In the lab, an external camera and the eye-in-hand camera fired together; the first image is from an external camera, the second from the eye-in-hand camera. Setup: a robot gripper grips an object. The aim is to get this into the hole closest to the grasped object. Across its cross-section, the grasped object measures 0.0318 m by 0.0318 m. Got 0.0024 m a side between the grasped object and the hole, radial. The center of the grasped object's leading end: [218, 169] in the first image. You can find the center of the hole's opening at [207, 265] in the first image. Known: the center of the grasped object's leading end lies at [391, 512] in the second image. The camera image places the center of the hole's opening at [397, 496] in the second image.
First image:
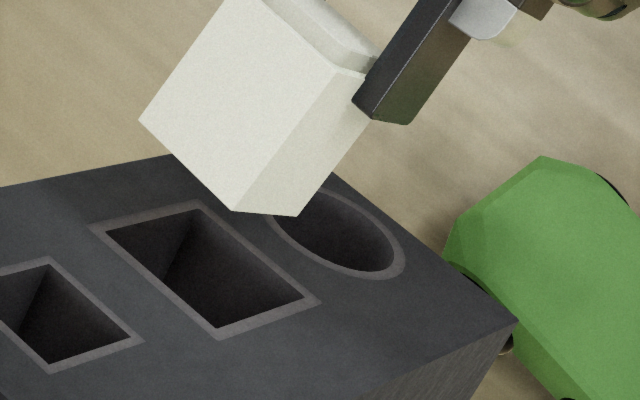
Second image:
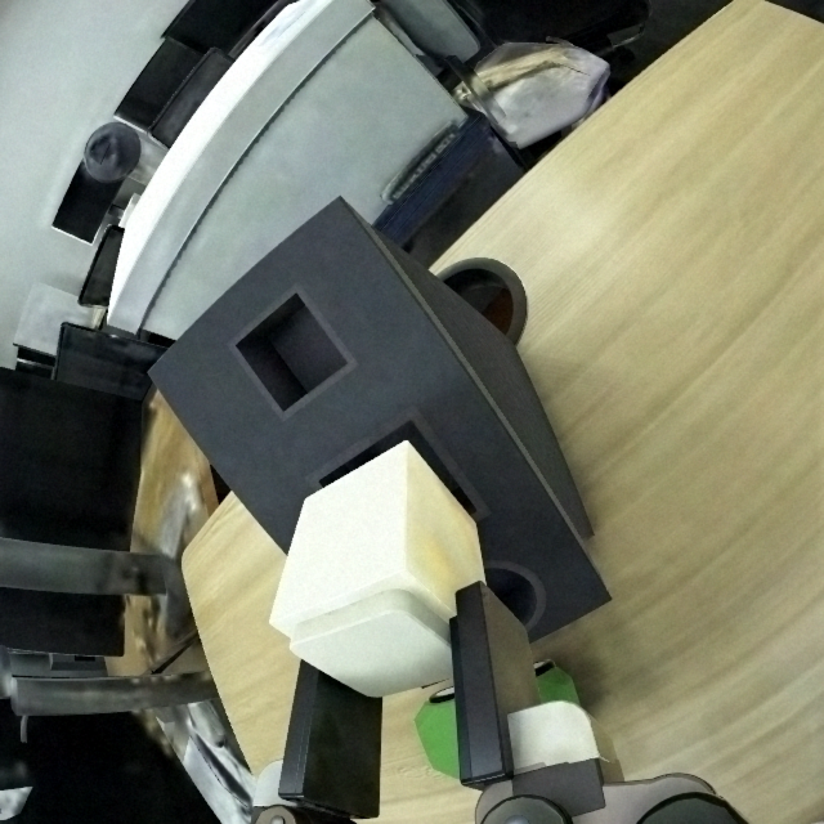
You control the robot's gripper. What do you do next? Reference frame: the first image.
Swing the object's rear end 10 degrees to the left and 10 degrees nearer to the camera, pivoting on its leading end. Move the object 7.6 mm to the right and 2.7 mm further from the camera. Then slide it straight in.

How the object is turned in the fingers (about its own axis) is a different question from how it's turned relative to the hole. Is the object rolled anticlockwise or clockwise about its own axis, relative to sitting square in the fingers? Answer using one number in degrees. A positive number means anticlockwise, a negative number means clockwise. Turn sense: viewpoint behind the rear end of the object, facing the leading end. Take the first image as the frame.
0
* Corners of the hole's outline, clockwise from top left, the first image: [103, 231], [198, 208], [305, 297], [216, 328]
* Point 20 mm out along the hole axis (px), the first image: [242, 197]
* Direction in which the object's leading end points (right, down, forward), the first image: [-0.59, 0.77, 0.25]
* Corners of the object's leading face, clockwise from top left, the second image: [304, 498], [407, 438], [476, 523], [379, 568]
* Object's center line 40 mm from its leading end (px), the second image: [384, 649]
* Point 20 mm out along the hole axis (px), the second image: [390, 529]
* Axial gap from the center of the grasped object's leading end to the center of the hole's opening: 24.7 mm
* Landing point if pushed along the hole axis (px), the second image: [400, 474]
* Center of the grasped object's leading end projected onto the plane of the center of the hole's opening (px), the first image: [175, 255]

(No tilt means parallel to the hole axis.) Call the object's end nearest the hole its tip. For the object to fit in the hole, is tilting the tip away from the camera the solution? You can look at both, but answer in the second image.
Yes

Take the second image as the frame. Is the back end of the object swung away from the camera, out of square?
Yes
